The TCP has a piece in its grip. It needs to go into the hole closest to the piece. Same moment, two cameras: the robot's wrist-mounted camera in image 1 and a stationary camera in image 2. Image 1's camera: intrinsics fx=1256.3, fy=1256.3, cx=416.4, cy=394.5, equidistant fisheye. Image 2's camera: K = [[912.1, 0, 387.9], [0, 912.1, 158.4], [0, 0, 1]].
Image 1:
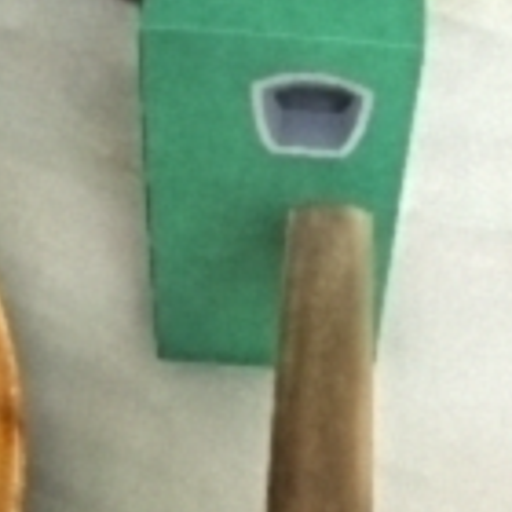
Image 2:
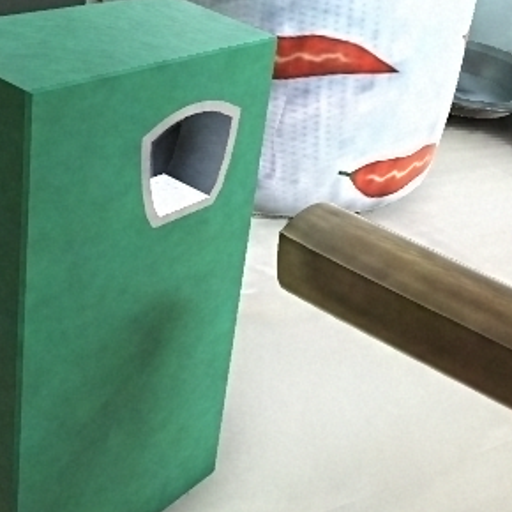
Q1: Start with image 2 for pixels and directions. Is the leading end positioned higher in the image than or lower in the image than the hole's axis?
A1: lower
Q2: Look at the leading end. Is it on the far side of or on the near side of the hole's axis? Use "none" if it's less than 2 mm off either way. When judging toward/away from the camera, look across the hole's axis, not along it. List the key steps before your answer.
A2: Image 2: leading end at (300, 240), hole at (190, 160)
Image 1: leading end at (329, 225), hole at (310, 115)
Let g be the gap along the axis, d the offset away from image 2's camera, and s the offset downward in image 2
s ≈ 3.4 mm
In image 2 it looks 20.8 mm out along the axis: 0.8 g + 0.6 d - 0.01 s = 20.8
In image 1 it looks 5.0 mm across the axis (right is positive): 0.84 d - 0.54 s = 5.0
Solving: g = 19.9 mm, d = 8.1 mm
Answer: far side
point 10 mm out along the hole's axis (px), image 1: (307, 153)
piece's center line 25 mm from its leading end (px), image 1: (324, 340)
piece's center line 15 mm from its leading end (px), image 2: (380, 280)
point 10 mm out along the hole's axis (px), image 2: (237, 184)
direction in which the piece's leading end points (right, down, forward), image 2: [-0.83, -0.36, 0.42]
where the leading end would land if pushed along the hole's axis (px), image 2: (206, 192)
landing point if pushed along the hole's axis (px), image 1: (334, 146)
